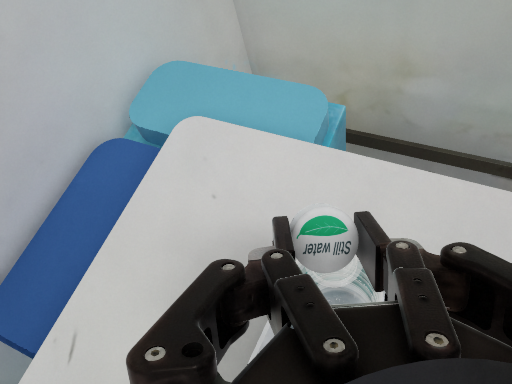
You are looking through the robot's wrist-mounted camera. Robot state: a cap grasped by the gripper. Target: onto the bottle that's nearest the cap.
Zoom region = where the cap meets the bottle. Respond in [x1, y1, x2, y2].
[280, 180, 410, 310]
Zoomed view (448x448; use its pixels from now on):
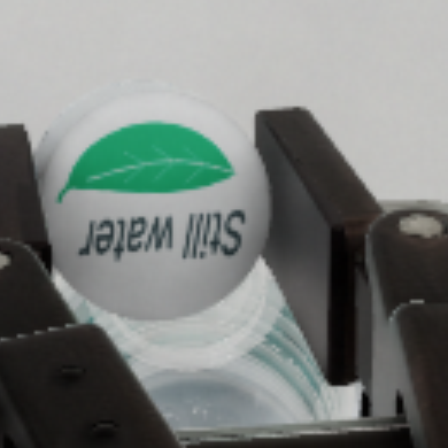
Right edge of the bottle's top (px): (268, 223)
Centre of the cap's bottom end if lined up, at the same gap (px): (178, 204)
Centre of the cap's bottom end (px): (139, 192)
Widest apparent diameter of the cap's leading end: 226 px
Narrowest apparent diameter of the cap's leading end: 224 px
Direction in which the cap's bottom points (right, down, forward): [0.01, -0.02, 1.00]
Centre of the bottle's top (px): (180, 230)
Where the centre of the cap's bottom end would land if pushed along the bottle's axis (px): (142, 218)
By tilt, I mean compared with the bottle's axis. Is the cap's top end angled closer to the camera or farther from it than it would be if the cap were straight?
It's angled closer to the camera.
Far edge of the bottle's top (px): (171, 151)
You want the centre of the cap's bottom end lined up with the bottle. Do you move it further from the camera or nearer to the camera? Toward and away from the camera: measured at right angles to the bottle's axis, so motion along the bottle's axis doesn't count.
Nearer
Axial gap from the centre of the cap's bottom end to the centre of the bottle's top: 10.0 mm
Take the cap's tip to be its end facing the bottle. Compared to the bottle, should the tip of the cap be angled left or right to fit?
Right.
